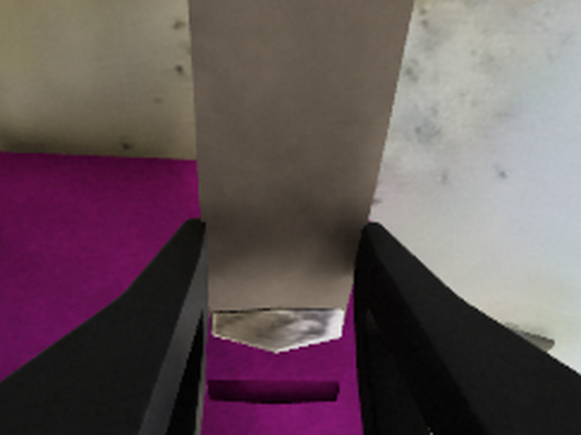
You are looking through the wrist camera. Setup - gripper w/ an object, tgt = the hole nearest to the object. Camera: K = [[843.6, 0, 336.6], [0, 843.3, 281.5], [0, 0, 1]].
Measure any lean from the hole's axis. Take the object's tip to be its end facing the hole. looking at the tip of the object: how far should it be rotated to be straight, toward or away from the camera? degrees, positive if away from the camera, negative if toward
-3°

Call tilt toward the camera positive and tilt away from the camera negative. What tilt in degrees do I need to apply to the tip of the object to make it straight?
+3°

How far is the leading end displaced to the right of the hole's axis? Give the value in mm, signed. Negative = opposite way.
-0.5

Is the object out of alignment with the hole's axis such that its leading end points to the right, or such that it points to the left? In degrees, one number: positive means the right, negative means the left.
+1

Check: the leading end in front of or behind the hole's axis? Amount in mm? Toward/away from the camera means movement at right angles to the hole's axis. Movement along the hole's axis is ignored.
Behind, 2.6 mm

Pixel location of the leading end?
(275, 348)

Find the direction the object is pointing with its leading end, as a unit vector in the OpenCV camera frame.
[-0.09, 0.51, 0.86]

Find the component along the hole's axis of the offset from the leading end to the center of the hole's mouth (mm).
14.0 mm

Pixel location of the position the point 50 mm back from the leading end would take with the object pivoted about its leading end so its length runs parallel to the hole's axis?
(294, 180)

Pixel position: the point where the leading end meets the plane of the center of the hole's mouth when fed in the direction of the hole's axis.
(272, 380)
